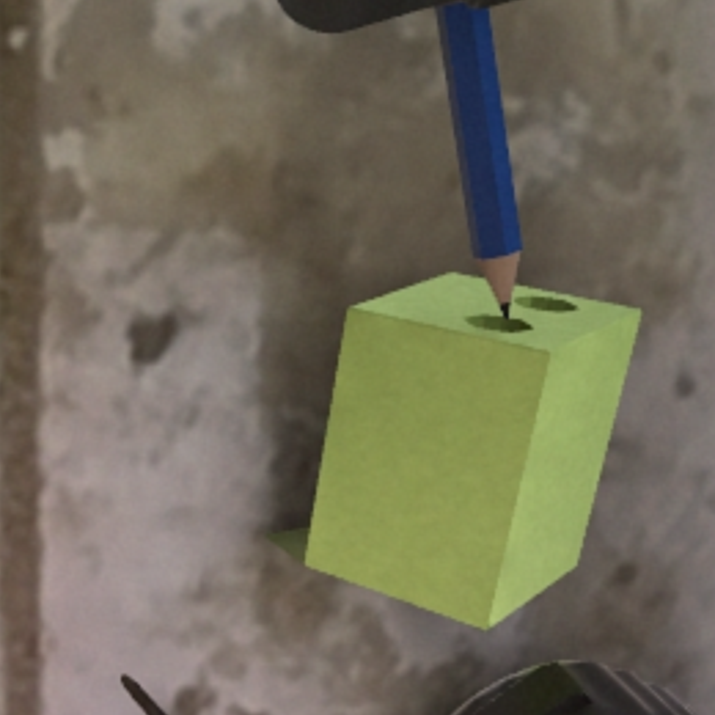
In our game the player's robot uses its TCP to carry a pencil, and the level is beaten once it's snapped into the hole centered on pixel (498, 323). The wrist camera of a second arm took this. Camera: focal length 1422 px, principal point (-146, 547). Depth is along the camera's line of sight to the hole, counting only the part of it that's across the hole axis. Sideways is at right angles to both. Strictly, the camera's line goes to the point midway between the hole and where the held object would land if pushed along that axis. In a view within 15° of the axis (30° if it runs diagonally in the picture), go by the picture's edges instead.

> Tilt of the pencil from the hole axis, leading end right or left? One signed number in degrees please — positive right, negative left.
18
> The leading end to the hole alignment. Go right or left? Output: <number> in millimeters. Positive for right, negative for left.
-1
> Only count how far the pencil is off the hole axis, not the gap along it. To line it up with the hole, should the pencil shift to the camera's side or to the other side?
the other side
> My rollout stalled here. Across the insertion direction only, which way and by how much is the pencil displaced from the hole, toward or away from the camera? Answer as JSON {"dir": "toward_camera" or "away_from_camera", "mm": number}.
{"dir": "toward_camera", "mm": 7}
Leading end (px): (507, 319)
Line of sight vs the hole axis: 76°
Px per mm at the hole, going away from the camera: 1.5
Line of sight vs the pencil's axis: 76°
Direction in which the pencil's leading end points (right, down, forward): [0.27, 0.92, 0.29]
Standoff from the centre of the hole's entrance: 3 mm
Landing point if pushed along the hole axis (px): (503, 335)
